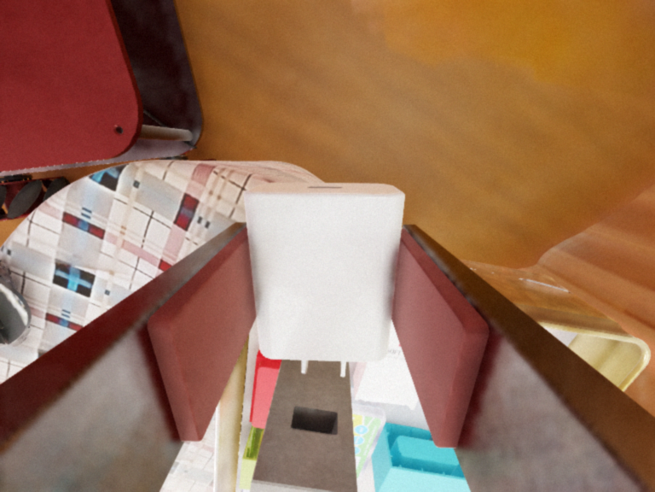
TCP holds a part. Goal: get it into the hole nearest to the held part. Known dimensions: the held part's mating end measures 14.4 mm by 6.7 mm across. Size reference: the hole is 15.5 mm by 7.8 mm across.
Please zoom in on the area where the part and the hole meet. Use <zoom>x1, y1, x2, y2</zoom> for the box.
<zoom>150, 170, 410, 430</zoom>
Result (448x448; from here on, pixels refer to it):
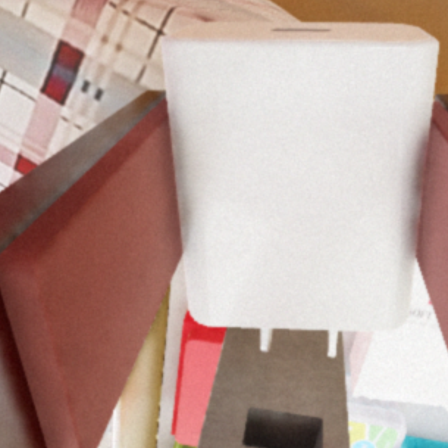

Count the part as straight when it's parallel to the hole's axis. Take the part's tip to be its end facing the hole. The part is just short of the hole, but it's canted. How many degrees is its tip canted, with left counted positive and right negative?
-10.4°

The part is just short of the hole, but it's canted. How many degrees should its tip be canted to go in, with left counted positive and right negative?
+10.4°

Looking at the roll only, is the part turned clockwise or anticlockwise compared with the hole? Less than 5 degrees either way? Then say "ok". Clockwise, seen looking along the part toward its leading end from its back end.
ok

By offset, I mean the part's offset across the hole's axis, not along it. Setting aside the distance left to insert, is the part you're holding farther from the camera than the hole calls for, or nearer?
Farther

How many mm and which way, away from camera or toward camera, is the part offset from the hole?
4.5 mm away from the camera.

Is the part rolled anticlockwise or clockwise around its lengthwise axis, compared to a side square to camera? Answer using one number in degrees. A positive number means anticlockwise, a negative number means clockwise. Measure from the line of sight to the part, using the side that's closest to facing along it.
-4.7

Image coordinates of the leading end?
(299, 348)

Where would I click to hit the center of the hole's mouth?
(284, 431)

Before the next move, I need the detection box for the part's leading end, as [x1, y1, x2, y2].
[260, 335, 335, 362]

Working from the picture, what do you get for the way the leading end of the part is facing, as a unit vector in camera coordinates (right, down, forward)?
[-0.01, 0.94, 0.35]

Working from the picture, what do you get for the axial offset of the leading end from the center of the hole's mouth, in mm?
16.7 mm

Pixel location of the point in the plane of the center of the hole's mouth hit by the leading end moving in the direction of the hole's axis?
(284, 408)

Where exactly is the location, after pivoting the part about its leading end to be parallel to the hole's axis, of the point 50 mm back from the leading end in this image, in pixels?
(357, 106)
